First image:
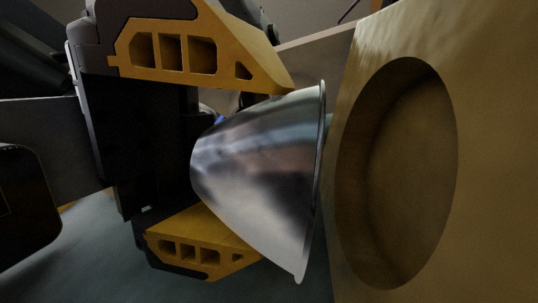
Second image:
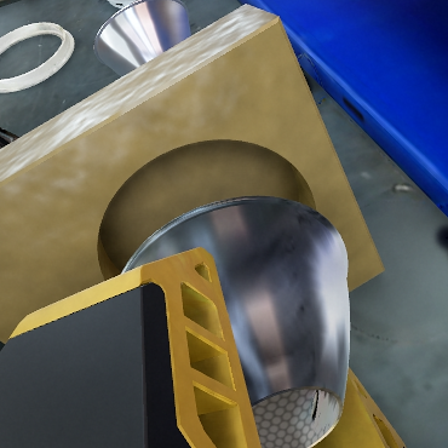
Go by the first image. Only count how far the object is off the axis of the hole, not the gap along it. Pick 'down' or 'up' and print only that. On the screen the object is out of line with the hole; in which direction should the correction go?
up
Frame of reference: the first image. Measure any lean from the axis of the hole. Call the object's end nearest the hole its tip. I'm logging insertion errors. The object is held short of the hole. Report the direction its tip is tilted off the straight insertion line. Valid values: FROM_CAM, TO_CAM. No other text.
TO_CAM
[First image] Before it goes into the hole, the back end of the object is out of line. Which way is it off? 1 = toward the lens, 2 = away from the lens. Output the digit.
2
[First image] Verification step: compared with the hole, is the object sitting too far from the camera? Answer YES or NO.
YES
